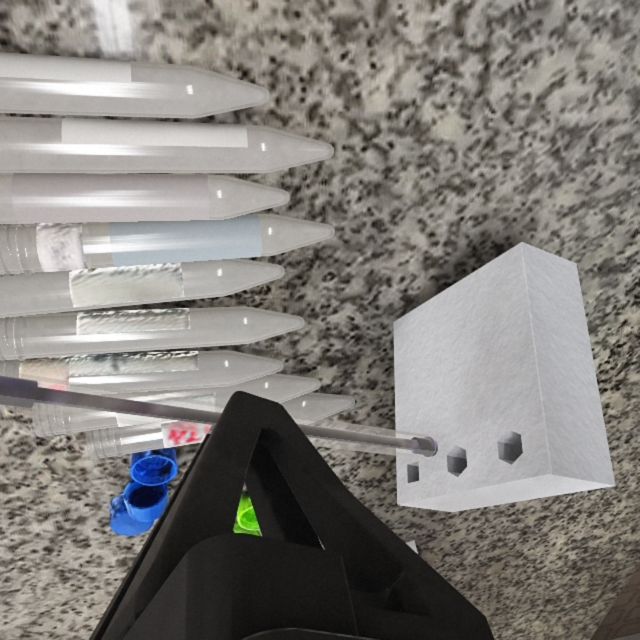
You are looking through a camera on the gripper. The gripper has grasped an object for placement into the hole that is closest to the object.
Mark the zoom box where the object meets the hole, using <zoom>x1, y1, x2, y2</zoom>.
<zoom>380, 400, 540, 560</zoom>
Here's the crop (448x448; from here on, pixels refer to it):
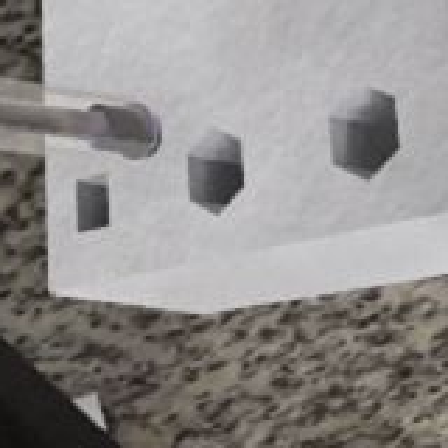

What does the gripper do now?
Swing the object's rear end 9.7 degrees away from the viewer, pivoting on its leading end. Move the object 2.9 mm toward the bottom of the picture and 3.0 mm away from the viewer. Then push it straight in.

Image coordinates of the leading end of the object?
(144, 133)

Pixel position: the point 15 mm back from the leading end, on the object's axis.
(54, 121)

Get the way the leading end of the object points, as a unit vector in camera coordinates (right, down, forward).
[0.79, 0.21, 0.57]

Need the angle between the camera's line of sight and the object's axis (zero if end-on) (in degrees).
42.7 degrees
